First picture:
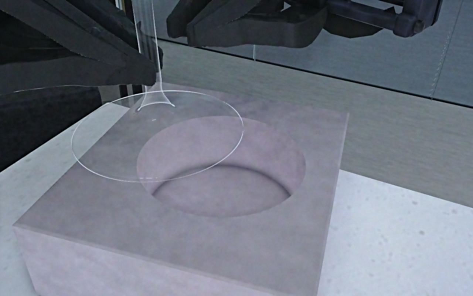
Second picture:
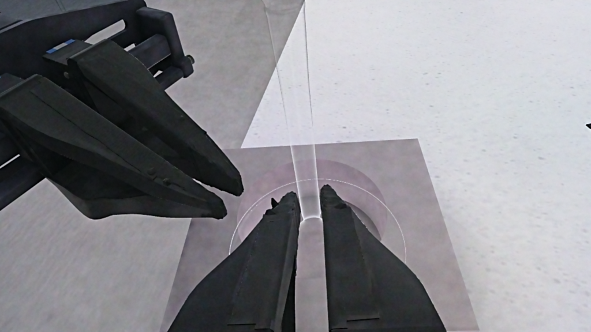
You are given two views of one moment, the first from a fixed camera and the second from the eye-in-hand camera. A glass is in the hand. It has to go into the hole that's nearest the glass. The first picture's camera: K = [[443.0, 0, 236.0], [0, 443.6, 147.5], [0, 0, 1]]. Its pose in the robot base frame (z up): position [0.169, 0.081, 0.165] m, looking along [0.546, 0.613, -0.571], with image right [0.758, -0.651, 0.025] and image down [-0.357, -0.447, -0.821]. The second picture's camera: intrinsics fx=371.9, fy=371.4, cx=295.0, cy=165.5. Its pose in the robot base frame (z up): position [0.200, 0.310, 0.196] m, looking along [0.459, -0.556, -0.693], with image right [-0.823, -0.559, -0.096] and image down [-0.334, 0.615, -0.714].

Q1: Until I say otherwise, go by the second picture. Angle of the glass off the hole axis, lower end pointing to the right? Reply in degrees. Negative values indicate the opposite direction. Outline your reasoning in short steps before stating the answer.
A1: Lower end at [315, 247]
50 mm back along its center line: [307, 173]
If it were straight, that would be at [307, 168]
The difference has a component of 0.1 px to the left
At about 2.81 px/mm, that's 0.1 / 2.81 = 0.0 mm
Its upper end leans asin(0.0 / 50) = 0° that way
Final answer: 0
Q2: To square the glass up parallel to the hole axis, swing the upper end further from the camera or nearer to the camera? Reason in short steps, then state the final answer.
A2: If it were straight, the glass would be seen about 33° from end-on
It's seen about 31° from end-on
Its upper end leans 33 - 31 = 2° nearer to the camera, so its lower end points further from the camera
Final answer: Further
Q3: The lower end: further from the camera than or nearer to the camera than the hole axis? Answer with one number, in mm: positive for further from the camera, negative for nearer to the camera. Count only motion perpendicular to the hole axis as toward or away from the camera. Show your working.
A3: The second picture: lower end at [315, 247], hole at [310, 210]
The first picture: lower end at [159, 132], hole at [221, 158]
Let g be the gap along the axis, d the offset away from the second picture's camera, and s the offset to the right in the second picture
s ≈ 0.4 mm
In the second picture it looks -16.7 mm out along the axis: 0.63 g + 0.78 d = -16.7
In the first picture it looks 12.1 mm out along the axis: 0.81 g - 0.14 d - 0.58 s = 12.1
Solving: g = 10.1 mm, d = -29.6 mm
Final answer: -29.6
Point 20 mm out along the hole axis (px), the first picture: [222, 122]
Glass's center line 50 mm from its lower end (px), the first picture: [144, 27]
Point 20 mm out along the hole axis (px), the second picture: [308, 184]
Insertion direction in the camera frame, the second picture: [0.10, 0.71, 0.69]
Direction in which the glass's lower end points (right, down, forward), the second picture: [0.09, 0.68, 0.73]
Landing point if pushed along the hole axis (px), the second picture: [316, 259]
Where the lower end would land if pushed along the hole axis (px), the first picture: [161, 150]
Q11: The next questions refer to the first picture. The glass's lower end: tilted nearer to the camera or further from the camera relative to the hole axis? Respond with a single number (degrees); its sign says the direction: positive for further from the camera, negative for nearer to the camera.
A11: -1
